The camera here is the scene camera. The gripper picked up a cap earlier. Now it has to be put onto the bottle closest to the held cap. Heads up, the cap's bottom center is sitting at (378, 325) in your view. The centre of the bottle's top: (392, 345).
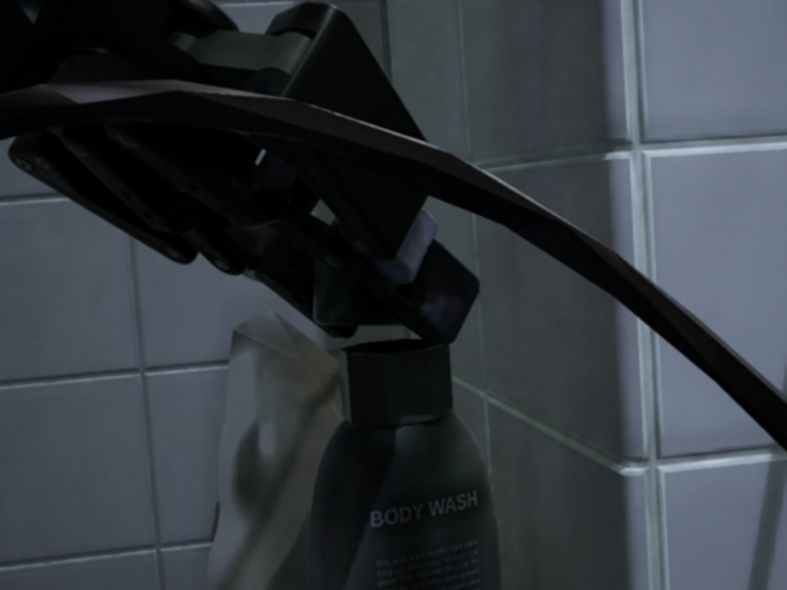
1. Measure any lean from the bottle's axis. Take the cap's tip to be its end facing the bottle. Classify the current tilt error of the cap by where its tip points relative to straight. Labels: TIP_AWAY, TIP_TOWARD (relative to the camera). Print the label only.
TIP_TOWARD
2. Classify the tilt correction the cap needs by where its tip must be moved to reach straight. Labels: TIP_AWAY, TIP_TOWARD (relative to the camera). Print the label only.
TIP_AWAY
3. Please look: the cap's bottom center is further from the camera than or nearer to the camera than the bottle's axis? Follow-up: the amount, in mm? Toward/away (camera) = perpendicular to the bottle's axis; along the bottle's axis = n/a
Can't tell exactly from this view: probably between 13.0 mm nearer and 3.0 mm nearer. A closer look or another angle would help.
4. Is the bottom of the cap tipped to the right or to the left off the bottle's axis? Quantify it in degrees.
left, 5°
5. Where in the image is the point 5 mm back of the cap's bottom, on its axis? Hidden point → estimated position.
(379, 307)
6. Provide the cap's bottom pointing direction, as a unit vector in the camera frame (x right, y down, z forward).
[-0.02, 1.00, -0.01]
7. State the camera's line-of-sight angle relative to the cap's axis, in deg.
89°
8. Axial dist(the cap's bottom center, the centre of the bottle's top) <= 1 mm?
no
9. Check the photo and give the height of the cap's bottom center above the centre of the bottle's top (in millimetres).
6.5 mm
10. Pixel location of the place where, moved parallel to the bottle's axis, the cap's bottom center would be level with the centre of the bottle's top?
(380, 348)
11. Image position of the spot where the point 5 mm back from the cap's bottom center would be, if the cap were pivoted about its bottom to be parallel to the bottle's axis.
(377, 307)
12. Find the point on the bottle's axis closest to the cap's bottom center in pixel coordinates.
(391, 323)
